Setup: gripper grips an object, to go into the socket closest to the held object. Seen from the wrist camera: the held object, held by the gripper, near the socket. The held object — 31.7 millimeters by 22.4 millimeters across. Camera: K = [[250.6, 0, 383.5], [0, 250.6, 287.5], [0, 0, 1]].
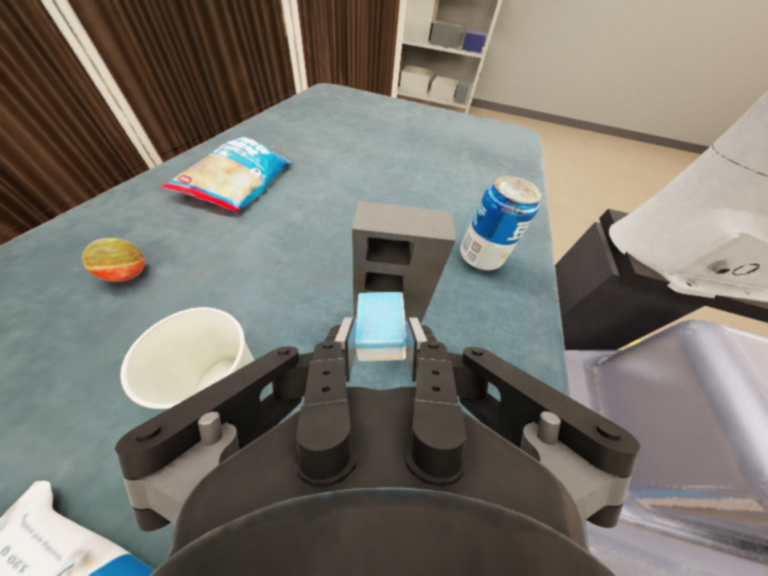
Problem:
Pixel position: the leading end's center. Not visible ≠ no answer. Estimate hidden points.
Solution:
[381, 301]
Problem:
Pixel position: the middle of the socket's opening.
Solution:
[384, 283]
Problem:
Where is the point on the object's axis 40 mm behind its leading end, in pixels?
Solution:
[381, 349]
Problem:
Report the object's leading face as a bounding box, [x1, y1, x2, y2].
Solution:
[358, 290, 402, 311]
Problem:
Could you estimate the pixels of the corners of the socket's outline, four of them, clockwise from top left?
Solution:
[365, 271], [406, 276], [402, 293], [364, 289]
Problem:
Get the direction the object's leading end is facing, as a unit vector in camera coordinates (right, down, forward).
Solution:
[-0.01, -0.71, 0.71]
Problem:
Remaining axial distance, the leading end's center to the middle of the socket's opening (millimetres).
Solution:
21.4 mm
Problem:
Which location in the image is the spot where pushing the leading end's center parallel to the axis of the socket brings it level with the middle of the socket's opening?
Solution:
[382, 279]
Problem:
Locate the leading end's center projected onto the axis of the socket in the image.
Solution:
[383, 305]
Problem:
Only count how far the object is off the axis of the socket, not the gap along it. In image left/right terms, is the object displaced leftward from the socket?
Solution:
Yes
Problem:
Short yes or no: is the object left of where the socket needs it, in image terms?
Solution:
Yes
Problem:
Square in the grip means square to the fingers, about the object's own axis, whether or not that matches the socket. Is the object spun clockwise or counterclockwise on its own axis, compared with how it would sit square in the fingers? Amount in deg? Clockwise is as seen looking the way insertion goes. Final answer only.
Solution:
counterclockwise, 2.6°
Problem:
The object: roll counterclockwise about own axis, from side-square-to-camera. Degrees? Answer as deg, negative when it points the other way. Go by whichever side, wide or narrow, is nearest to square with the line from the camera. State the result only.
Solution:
2.0
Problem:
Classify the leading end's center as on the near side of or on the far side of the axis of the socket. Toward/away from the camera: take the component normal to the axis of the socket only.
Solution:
near side
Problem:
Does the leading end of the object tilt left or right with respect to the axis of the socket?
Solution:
left
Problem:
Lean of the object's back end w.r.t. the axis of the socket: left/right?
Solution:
right
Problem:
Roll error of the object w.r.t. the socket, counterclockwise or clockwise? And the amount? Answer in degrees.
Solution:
counterclockwise, 7.0°
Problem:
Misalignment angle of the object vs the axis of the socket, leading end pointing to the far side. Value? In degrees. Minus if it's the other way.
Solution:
7.3
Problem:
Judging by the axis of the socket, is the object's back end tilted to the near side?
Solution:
yes
